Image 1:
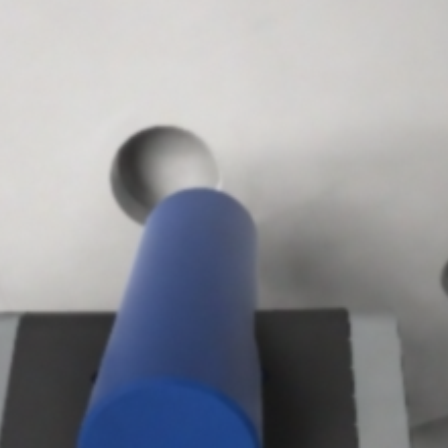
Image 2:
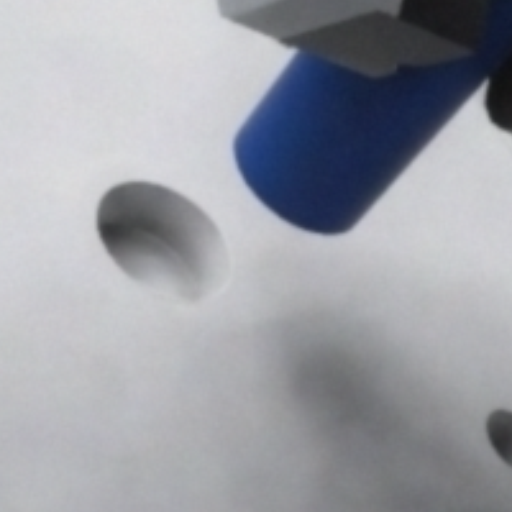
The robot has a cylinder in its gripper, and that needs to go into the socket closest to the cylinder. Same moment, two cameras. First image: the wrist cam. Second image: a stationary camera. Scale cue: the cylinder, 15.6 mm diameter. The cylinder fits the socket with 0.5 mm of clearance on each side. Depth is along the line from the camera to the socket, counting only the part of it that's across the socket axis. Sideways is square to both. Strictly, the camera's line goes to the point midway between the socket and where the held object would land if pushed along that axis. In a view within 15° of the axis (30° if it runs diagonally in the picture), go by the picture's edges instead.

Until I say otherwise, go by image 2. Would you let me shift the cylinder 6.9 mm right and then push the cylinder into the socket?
Not yet. That move goes the wrong way. Move the cylinder 6.9 mm left. Then slide it straight in.
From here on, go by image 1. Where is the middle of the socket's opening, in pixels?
(165, 179)
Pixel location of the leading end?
(200, 241)
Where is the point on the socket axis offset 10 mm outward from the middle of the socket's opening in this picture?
(159, 201)
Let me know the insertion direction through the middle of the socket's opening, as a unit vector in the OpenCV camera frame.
[0.03, -0.31, 0.95]
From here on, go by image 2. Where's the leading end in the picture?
(296, 178)
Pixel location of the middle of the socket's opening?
(167, 239)
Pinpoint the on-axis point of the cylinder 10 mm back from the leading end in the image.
(349, 113)
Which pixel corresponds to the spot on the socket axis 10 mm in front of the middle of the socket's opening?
(210, 181)
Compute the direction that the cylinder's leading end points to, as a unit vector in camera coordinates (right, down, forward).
[-0.53, 0.59, 0.61]
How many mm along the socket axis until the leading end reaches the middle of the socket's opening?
16.9 mm
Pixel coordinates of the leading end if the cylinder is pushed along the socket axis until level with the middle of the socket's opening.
(217, 275)
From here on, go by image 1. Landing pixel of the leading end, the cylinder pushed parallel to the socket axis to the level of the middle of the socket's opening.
(206, 199)
